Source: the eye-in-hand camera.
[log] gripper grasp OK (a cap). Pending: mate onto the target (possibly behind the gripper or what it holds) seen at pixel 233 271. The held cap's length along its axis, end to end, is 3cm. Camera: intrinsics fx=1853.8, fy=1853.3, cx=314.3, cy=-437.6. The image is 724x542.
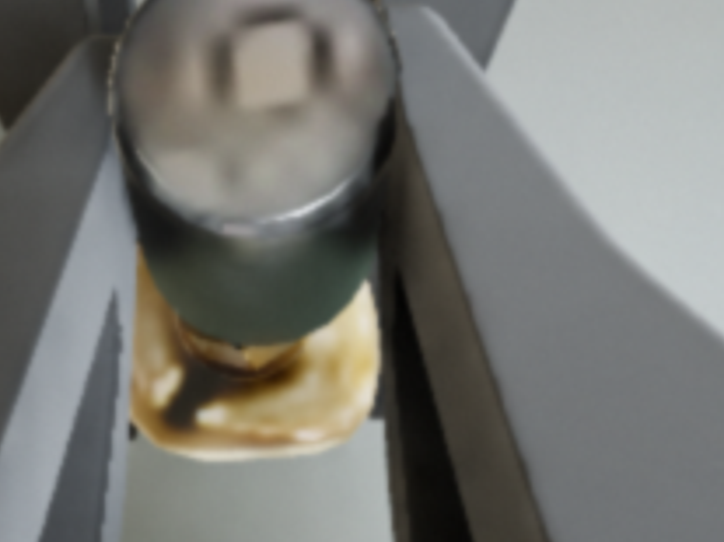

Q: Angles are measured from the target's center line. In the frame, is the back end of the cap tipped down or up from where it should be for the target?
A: up
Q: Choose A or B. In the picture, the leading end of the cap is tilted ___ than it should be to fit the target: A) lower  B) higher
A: A
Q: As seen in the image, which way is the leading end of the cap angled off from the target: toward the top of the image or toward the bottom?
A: bottom
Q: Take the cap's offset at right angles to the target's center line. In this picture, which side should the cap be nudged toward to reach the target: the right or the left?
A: It should be nudged toward the left.
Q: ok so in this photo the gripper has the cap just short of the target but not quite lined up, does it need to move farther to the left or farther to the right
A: farther to the left
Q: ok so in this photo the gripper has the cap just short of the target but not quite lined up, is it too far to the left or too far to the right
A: too far to the right
